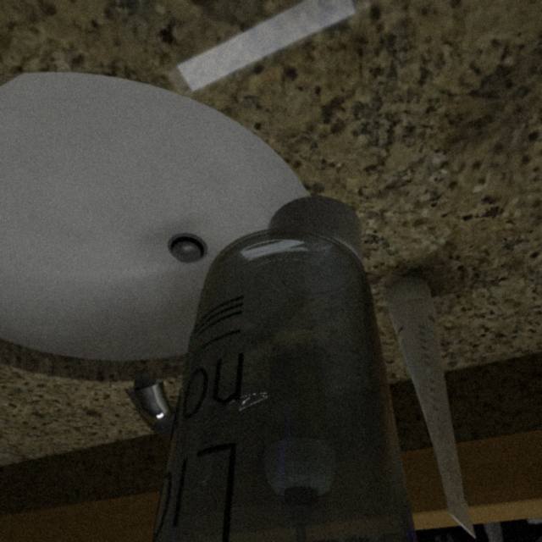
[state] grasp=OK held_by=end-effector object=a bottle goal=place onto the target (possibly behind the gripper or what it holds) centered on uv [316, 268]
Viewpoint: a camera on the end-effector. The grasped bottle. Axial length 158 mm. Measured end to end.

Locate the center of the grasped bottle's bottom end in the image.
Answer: (286, 285)

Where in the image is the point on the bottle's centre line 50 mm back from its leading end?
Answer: (285, 421)

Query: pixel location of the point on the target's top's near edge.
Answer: (316, 234)

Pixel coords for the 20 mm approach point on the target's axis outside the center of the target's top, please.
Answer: (318, 311)

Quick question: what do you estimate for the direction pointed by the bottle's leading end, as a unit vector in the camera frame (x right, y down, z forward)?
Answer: [0.03, -0.71, 0.70]

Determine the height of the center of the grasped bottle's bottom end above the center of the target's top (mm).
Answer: 11 mm

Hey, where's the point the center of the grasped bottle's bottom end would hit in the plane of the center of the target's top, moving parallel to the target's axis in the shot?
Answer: (286, 263)

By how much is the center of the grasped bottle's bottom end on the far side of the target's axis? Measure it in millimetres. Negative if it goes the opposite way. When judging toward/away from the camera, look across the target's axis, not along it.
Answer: -3

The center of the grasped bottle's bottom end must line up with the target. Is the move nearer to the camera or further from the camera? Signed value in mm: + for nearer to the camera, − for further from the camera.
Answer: -3

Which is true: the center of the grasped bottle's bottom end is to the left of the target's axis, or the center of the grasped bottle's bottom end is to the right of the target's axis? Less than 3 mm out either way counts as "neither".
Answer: Left

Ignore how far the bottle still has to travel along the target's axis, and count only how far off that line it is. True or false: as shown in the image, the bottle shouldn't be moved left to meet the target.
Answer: True

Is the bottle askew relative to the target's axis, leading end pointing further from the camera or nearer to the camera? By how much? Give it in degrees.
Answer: Further, 0.5 degrees
